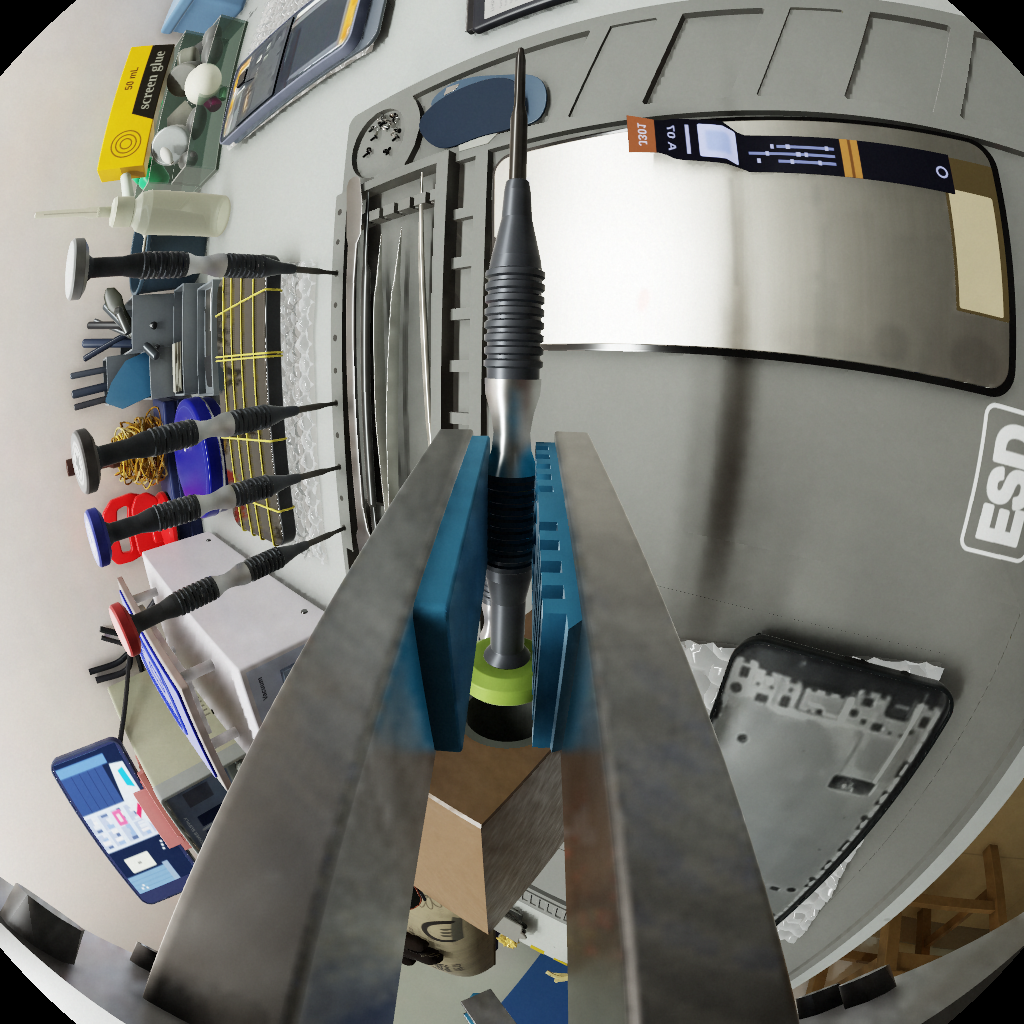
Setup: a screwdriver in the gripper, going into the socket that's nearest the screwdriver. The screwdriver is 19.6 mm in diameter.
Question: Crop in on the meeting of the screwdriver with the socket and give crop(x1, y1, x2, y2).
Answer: crop(110, 350, 740, 980)
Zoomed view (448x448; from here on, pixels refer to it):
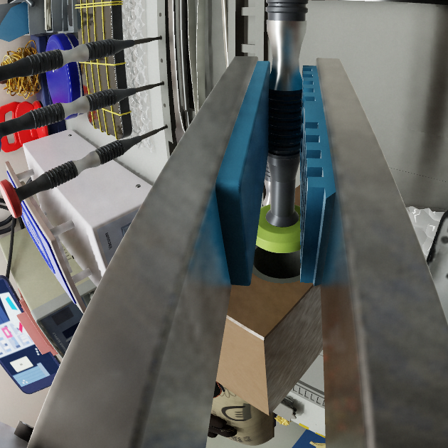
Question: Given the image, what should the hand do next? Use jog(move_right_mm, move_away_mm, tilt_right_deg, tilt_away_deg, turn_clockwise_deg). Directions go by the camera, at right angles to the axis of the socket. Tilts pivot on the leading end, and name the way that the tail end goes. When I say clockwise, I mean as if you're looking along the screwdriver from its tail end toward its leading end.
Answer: jog(0.1, 8.7, -1, 1, 0)
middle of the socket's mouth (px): [282, 257]
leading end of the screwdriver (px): [282, 232]
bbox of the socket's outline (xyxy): [252, 239, 312, 278]
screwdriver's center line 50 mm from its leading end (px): [285, 58]
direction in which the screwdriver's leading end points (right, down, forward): [-0.02, 0.95, 0.31]
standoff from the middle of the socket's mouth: 17.8 mm
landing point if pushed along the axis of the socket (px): [281, 275]
